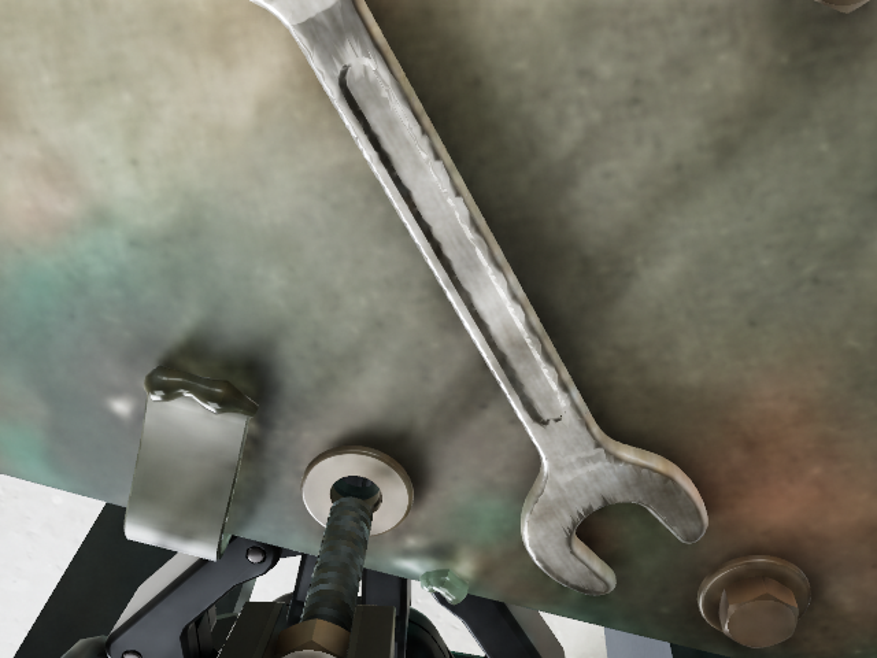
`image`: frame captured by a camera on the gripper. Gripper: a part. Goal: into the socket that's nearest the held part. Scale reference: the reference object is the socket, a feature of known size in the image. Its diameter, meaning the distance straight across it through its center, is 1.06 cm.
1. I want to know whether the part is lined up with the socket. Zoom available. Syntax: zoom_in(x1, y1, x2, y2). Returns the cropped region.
zoom_in(270, 408, 520, 658)
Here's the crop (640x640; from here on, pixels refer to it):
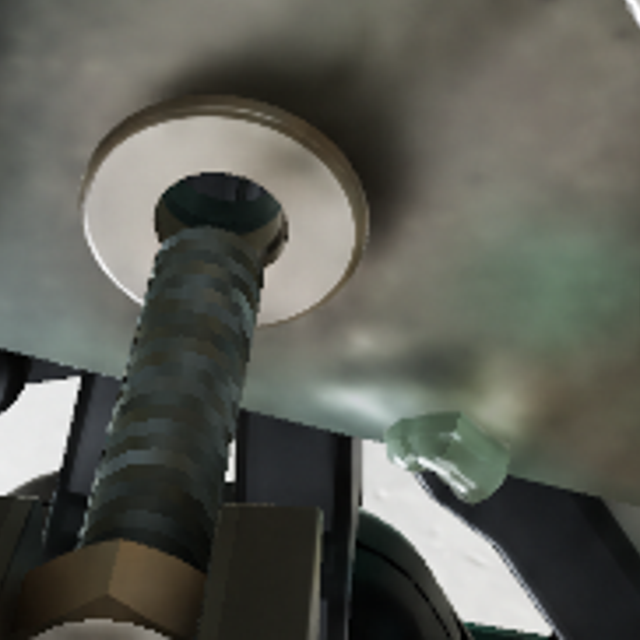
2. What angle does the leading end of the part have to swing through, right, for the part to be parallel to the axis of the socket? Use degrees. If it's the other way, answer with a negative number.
0
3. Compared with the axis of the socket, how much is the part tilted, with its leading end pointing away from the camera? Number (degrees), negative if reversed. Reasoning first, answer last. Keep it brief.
If it were straight, the part would be seen about 42° from end-on
It's seen about 36° from end-on
Its back end leans 42 - 36 = 6° towards the camera, so its leading end points away from the camera
So: 6
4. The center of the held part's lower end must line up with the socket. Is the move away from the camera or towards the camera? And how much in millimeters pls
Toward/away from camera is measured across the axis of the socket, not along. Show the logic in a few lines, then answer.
Leading end at (209, 267), socket at (221, 225)
Gap along the axis ≈ 3.3 mm
Pushed straight in, it lands at (215, 241)
Its miss has a component of 17.1 px away from the camera
Scale that way ≈ 9.41 px/mm
Offset = 17.1 / 9.41 = 1.8 mm
So: Towards, 1.8 mm
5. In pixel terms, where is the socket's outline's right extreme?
(288, 240)
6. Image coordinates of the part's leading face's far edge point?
(199, 313)
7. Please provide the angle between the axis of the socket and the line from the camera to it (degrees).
41°
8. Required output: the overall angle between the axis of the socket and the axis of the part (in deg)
5°
